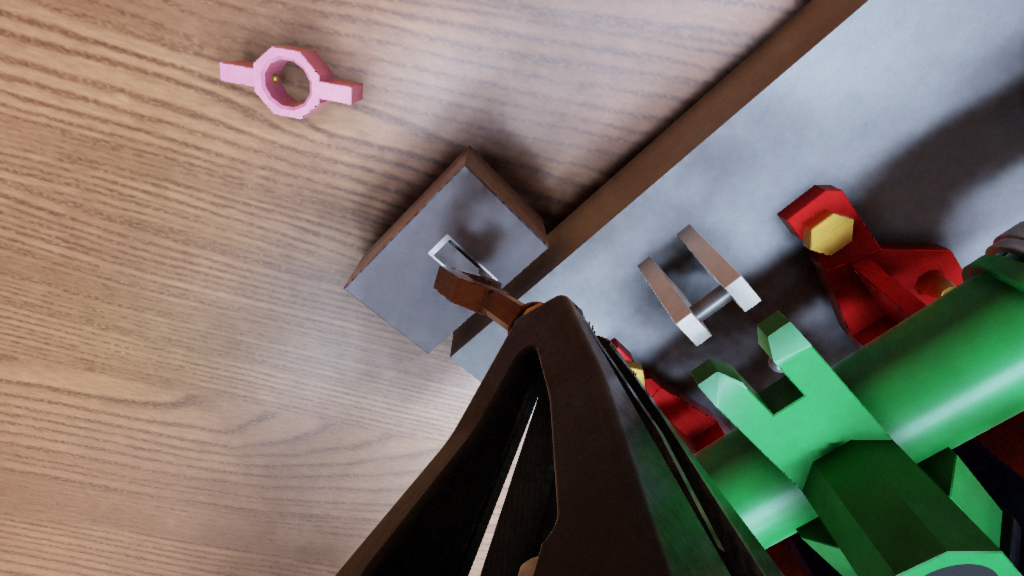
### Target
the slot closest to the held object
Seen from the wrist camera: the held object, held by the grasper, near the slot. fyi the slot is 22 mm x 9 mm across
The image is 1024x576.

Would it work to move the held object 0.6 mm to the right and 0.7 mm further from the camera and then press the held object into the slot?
No. That move goes the wrong way. Tilt the held object's rear end 21° to the left and 17° further from the camera, pivoting on its leading end. Twist it 24° clockwise, as seen from its rear end. Move the held object 0.6 mm to the right and 0.7 mm nearer to the camera. Then push it straight in.
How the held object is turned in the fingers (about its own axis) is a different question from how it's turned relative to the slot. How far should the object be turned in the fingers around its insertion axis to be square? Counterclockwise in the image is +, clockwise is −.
-24°
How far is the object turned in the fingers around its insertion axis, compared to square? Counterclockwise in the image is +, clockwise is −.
24°
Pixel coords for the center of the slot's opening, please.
(463, 266)
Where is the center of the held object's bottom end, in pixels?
(459, 280)
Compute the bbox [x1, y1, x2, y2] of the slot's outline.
[433, 239, 492, 292]
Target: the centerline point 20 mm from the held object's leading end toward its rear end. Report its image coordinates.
(480, 293)
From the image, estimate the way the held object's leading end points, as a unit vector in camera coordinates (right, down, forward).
[-0.42, -0.23, 0.88]
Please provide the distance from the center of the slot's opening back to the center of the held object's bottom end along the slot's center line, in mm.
10.5 mm
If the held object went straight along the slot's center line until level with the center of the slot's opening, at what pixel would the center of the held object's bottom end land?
(461, 268)
